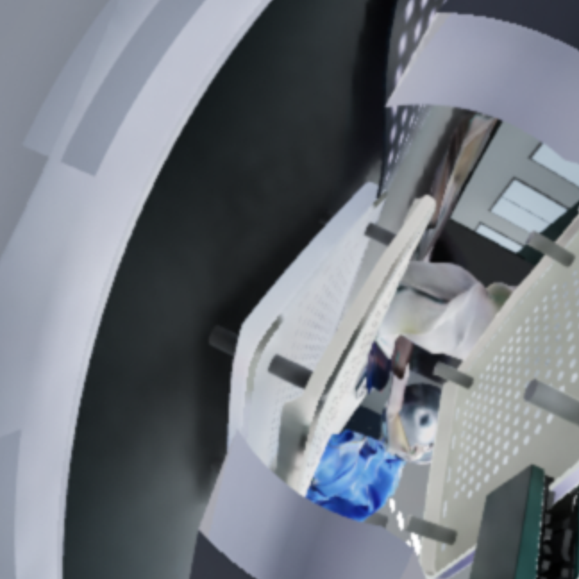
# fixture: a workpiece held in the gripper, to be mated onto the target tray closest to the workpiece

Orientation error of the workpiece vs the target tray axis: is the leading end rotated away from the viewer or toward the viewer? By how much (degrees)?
toward, 5 degrees
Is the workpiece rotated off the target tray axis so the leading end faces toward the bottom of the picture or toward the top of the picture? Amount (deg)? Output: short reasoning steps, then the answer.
Leading end at [467, 375]
20 mm back along its center line: [515, 396]
If it were straight, that would be at [516, 398]
The difference has a component of 0.8 px toward the top of the picture
At about 2.7 px/mm, that's 0.8 / 2.7 = 0.3 mm
Its rear end leans asin(0.3 / 20) = 1° that way, so its leading end points toward the bottom of the picture
Answer: down, 1 degree
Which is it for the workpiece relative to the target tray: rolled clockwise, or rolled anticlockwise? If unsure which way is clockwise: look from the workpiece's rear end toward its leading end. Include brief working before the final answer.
Across its leading end, its midline runs from [419, 439] to [536, 288]
Matched to the target tray, that would run from [421, 430] to [535, 297]
So it's rolled about 6° clockwise
Answer: clockwise
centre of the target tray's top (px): [353, 371]
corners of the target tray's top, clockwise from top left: [444, 191], [366, 359], [288, 539], [322, 400]
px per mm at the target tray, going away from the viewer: 0.2
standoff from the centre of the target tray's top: 39.2 mm
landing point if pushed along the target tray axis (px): [368, 328]
